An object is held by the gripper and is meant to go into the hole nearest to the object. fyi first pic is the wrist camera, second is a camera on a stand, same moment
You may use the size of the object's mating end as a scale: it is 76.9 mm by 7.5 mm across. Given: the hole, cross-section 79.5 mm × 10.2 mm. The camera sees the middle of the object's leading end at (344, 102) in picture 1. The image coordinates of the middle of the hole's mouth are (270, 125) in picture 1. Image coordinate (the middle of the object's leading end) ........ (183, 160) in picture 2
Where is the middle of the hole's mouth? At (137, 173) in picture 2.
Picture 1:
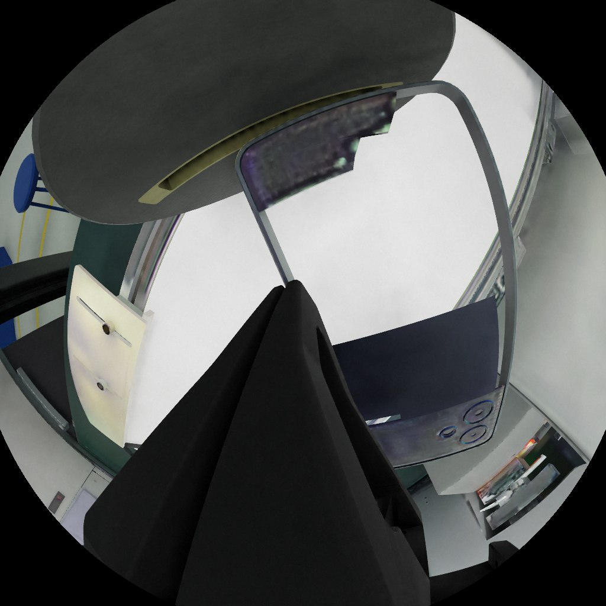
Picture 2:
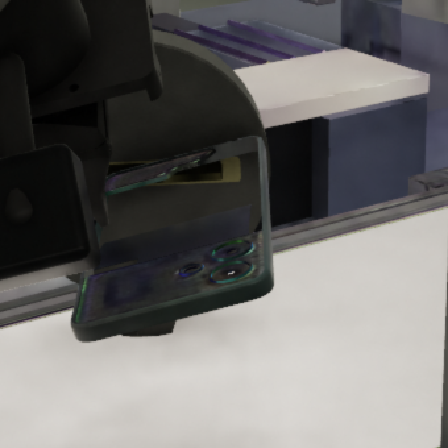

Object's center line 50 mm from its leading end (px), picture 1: (408, 256)
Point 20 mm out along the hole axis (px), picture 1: (298, 176)
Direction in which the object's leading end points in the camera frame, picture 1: [-0.38, -0.88, -0.27]
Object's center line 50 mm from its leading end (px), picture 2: (180, 196)
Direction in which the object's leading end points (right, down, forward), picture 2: [-0.02, -0.40, 0.92]
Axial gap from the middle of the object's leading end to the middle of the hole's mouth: 4.4 mm
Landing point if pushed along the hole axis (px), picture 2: (183, 157)
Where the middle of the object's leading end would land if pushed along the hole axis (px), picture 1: (337, 92)
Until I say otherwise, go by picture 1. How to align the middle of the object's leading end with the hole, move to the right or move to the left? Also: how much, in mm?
Left, 23.0 mm
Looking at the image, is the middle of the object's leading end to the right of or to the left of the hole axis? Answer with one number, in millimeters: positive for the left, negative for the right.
-23.0
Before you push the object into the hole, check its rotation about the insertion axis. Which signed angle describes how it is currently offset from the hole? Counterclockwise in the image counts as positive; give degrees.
+14°
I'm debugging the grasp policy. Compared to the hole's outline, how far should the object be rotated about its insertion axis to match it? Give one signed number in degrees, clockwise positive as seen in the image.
14°
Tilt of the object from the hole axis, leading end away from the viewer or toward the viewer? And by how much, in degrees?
Away, 1 degree
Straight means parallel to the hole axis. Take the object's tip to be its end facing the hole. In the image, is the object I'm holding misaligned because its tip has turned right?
Yes
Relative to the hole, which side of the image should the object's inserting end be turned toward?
Left
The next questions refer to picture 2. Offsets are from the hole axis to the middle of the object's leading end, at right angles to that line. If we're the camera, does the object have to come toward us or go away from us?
away from us
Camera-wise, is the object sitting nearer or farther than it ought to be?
nearer
